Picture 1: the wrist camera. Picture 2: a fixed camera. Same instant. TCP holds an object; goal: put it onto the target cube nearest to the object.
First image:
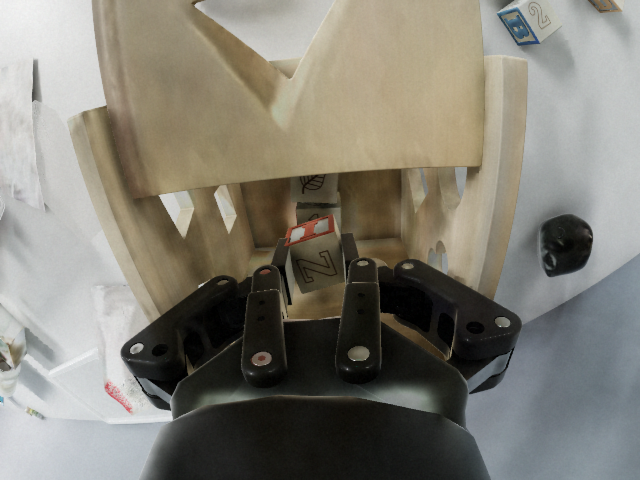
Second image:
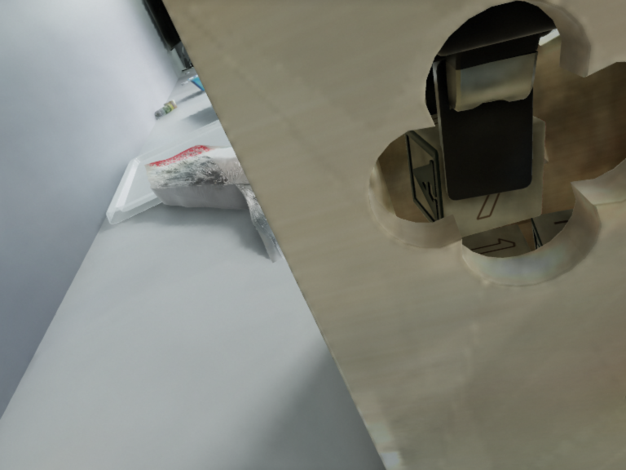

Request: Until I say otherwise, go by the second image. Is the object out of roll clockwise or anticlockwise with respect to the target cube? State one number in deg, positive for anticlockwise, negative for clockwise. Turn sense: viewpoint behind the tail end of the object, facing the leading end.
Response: 15.9
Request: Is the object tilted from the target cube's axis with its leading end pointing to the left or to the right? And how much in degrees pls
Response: left, 7.8°
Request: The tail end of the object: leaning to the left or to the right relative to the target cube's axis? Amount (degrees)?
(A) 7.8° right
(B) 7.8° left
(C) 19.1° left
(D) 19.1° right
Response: A
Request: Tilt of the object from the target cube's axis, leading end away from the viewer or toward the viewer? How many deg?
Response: away, 1.3°
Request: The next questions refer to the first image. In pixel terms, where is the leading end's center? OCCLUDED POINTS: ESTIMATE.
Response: [318, 242]
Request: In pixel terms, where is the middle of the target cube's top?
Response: [319, 228]
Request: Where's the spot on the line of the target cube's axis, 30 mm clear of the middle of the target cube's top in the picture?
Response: [317, 252]
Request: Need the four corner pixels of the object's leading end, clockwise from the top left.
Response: [287, 228], [333, 213], [348, 257], [304, 270]
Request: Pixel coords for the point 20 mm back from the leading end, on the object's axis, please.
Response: [317, 256]
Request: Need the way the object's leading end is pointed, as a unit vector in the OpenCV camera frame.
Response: [0.01, -0.38, 0.92]
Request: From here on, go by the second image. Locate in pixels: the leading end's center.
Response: [472, 208]
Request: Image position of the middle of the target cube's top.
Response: [483, 253]
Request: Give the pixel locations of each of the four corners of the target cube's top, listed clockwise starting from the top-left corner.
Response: [435, 240], [517, 221], [543, 270], [444, 289]
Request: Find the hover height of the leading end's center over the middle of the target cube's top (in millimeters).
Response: 18.6 mm
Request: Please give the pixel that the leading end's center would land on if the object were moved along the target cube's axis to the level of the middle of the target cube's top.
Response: [482, 253]
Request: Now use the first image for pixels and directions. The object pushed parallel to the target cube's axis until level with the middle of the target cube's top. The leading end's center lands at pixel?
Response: [319, 228]
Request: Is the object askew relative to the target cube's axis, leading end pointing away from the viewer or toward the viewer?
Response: away
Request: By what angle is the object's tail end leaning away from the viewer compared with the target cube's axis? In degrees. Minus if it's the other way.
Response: -7.8
